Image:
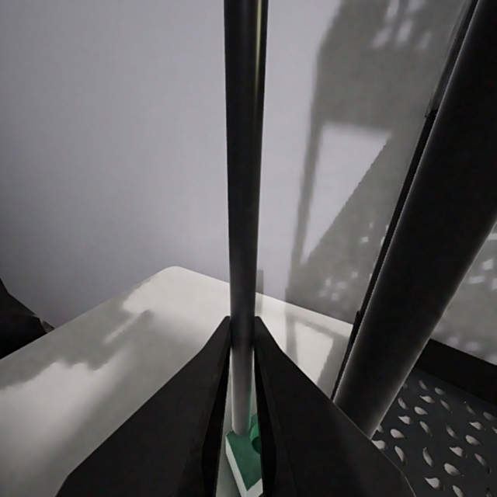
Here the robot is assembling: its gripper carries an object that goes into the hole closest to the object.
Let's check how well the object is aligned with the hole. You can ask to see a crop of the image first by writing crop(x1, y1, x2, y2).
crop(160, 367, 290, 497)
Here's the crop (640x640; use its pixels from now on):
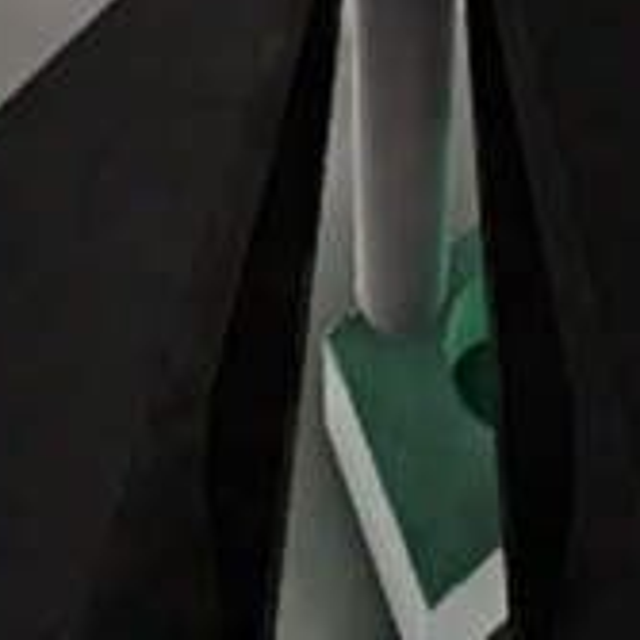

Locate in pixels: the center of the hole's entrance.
(509, 347)

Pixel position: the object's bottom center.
(401, 283)

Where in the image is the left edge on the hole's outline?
(446, 337)

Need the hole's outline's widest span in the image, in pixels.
166 px

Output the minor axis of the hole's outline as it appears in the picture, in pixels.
125 px

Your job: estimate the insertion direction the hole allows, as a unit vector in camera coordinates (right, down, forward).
[-0.03, 0.91, 0.41]

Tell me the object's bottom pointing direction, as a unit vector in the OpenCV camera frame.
[-0.02, 0.92, 0.39]

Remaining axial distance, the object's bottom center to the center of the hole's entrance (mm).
12 mm

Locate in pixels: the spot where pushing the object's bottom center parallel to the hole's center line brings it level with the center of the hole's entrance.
(400, 327)

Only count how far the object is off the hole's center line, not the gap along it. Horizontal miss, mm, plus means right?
-16 mm

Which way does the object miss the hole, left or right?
left

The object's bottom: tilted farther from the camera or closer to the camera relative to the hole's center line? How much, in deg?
closer, 1 degree

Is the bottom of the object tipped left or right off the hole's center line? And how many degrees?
right, 1 degree

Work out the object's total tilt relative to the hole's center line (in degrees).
2 degrees
